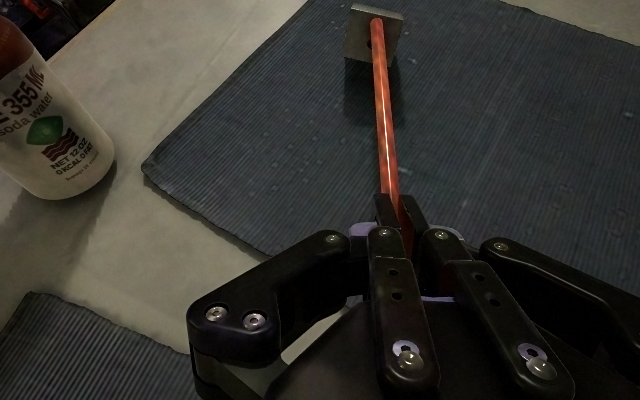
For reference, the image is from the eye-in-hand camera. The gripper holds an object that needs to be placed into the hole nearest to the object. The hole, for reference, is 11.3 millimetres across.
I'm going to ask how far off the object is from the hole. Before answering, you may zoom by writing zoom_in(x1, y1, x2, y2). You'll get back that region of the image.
zoom_in(320, 0, 420, 100)
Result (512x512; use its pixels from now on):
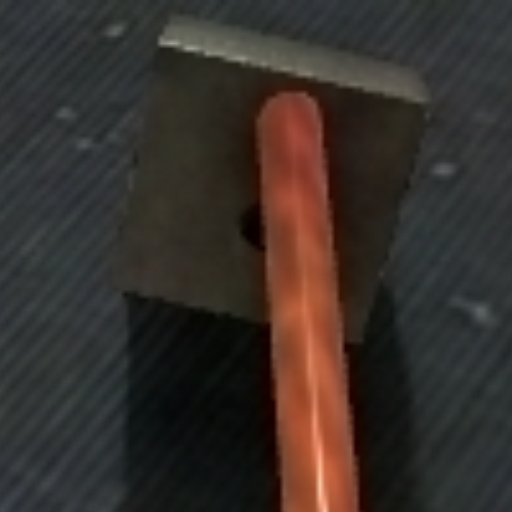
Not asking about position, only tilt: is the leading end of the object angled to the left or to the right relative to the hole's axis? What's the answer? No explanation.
Left
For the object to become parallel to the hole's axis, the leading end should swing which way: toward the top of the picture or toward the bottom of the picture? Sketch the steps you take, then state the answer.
Leading end at [288, 119]
50 mm back along its center line: [307, 345]
If it were straight, that would be at [289, 179]
The difference has a component of 173.5 px toward the bottom of the picture
At about 8.79 px/mm, that's 173.5 / 8.79 = 19.7 mm
Its rear end leans asin(19.7 / 50) = 23° that way, so its leading end points toward the top of the picture
Final answer: Down
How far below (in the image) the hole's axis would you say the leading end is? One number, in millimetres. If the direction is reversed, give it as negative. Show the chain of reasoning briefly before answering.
Leading end at [288, 119], hole at [271, 239]
Gap along the axis ≈ 6.7 mm
Pushed straight in, it lands at [288, 112]
Its miss has a component of 127.4 px toward the top of the picture
Scale that way ≈ 7.51 px/mm
Offset = 127.4 / 7.51 = 17.0 mm
Final answer: -17.0
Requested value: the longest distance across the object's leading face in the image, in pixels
64 px
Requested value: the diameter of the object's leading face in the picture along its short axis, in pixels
57 px
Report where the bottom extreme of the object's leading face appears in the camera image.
[285, 148]
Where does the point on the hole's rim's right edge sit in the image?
[310, 240]
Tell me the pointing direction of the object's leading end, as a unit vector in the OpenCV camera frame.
[0.04, -0.83, 0.55]
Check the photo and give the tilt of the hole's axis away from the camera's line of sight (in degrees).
10°
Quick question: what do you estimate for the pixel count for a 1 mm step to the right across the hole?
6.8
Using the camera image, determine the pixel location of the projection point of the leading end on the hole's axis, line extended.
[271, 248]
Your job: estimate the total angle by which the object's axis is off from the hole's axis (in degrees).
24°
